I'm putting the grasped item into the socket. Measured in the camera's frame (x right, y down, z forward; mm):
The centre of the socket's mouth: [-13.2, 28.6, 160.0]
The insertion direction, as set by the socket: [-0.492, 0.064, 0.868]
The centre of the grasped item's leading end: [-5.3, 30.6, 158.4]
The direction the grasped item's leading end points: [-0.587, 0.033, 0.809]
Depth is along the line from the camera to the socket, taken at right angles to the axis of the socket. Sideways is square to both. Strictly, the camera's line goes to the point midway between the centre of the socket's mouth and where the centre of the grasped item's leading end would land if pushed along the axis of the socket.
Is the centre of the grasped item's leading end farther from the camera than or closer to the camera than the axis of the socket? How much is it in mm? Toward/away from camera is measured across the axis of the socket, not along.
6 mm farther
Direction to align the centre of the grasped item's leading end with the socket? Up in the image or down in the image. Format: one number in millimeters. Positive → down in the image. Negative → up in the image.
-1
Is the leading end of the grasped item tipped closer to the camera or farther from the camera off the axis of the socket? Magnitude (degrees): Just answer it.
6.7° closer
